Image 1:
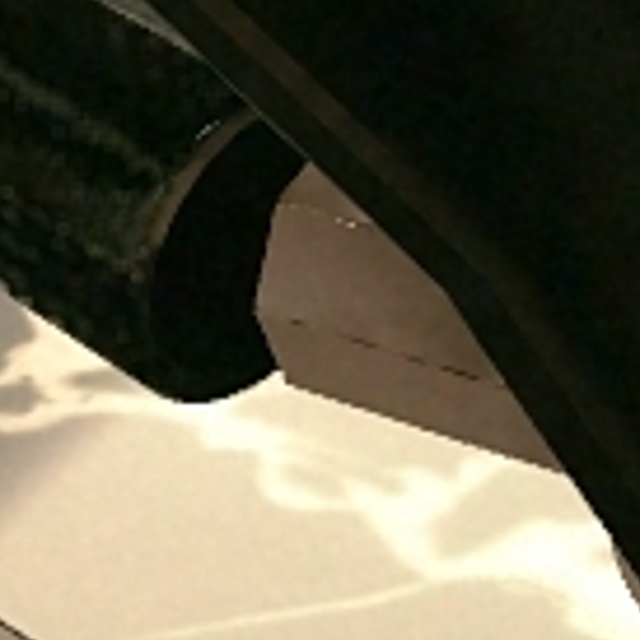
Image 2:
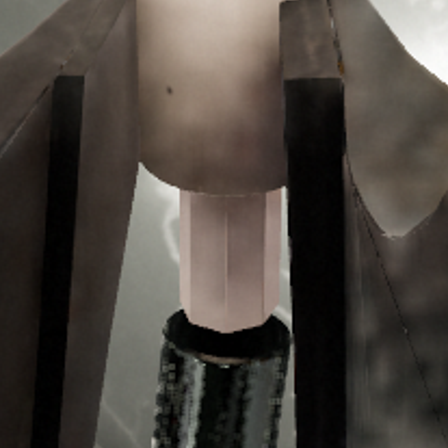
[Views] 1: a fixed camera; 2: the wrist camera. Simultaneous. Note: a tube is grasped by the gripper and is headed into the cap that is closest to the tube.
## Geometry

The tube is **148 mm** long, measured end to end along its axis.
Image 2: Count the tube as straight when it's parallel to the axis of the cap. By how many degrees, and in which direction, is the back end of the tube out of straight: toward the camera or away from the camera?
10.9°, toward the camera
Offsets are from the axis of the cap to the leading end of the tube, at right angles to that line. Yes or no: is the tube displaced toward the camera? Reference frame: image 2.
Yes
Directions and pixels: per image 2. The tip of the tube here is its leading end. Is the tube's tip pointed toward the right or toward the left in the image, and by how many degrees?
Toward the right, 5.2°
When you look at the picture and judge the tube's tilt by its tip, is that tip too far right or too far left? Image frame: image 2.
The tip is too far right.
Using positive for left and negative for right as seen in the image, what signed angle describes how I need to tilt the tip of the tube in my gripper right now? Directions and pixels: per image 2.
5.2°
